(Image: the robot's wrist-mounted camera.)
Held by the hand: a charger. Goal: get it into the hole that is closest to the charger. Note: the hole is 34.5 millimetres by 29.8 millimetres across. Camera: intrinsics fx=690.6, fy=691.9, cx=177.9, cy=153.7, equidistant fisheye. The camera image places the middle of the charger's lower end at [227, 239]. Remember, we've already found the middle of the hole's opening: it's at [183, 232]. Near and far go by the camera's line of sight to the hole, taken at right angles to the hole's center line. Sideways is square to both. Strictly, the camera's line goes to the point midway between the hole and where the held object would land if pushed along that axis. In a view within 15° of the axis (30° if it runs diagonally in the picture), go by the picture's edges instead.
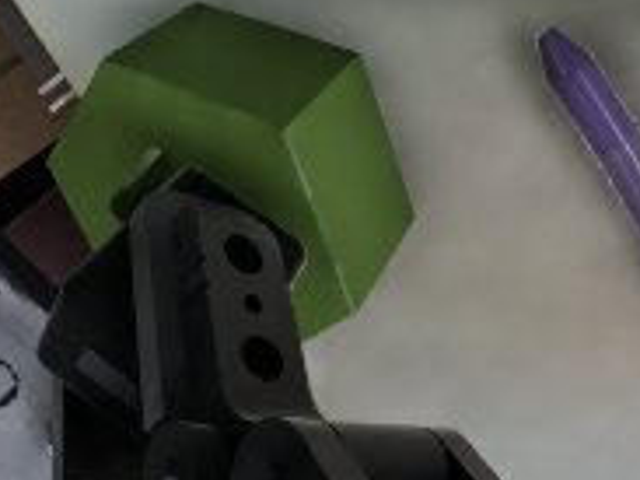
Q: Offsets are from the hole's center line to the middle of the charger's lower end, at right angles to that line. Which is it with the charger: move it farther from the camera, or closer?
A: Move it farther from the camera, 16.0 mm.

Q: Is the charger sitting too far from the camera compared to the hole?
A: No

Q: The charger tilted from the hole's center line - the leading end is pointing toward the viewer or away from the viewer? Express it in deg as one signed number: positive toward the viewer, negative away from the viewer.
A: -10

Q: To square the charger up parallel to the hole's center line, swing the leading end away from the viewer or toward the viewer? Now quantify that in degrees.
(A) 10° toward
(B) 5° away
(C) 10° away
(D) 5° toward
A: A

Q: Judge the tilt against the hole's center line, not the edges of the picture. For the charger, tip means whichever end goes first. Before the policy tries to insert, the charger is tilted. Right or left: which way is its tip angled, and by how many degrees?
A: Left, 3 degrees

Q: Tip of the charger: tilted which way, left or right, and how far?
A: 3° to the left

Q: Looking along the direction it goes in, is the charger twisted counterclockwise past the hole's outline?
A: Yes.

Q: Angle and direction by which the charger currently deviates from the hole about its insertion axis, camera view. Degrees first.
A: 10° counterclockwise
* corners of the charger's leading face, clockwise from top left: [192, 157], [314, 243], [258, 313], [150, 235]
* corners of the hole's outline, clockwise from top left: [154, 140], [275, 261], [208, 311], [104, 207]
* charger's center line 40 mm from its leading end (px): [119, 374]
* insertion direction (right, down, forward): [0.58, -0.49, 0.65]
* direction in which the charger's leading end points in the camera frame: [0.46, -0.42, 0.78]
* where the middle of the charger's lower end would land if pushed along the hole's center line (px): [242, 223]
